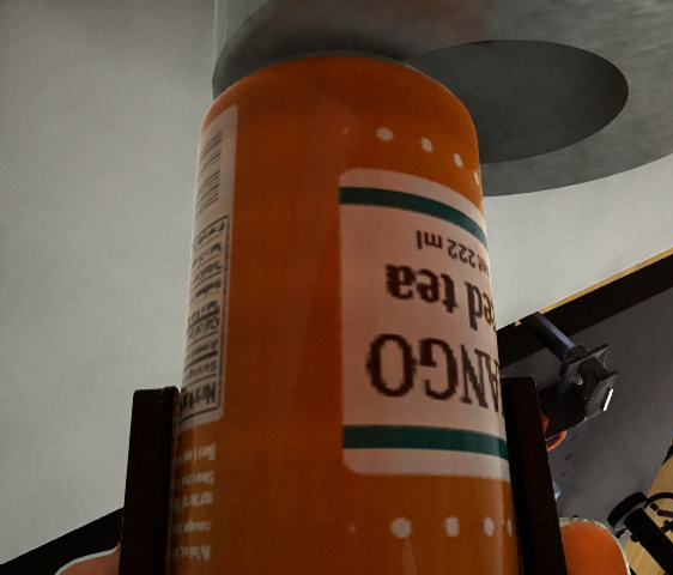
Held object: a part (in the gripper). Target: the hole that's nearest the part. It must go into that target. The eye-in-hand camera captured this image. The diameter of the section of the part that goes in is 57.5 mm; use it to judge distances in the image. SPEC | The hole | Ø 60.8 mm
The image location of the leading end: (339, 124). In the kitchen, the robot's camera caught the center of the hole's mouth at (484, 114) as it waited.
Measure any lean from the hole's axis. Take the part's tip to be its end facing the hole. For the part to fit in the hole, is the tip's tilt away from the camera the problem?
Yes
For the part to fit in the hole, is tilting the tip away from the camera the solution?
No
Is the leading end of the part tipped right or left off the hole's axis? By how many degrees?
1 deg left
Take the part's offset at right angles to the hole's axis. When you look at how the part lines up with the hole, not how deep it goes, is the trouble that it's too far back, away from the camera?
No
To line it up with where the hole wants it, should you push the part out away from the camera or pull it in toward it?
Push out
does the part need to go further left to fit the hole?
no
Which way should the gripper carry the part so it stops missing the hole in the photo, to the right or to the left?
It should carry it to the right.
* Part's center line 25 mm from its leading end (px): (340, 230)
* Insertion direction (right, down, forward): [-0.02, -0.98, 0.20]
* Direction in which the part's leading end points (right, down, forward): [-0.03, -0.93, 0.36]
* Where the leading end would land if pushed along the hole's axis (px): (339, 104)
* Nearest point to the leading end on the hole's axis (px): (485, 133)
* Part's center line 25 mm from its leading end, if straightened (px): (340, 237)
